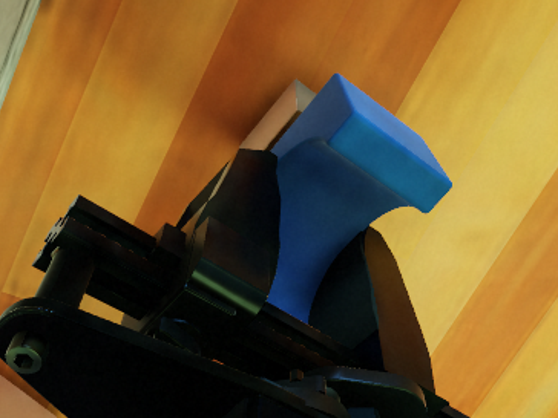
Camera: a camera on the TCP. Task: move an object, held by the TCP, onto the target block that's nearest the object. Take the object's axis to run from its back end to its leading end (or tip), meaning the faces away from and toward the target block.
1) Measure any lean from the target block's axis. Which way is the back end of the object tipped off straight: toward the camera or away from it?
The back end is tipped away from the camera.
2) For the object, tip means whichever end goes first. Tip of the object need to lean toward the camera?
No
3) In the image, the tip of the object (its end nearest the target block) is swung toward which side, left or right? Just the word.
left
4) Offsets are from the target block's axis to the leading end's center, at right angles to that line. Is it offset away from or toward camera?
Toward
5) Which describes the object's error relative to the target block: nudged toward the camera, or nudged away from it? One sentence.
It's nudged toward the camera.
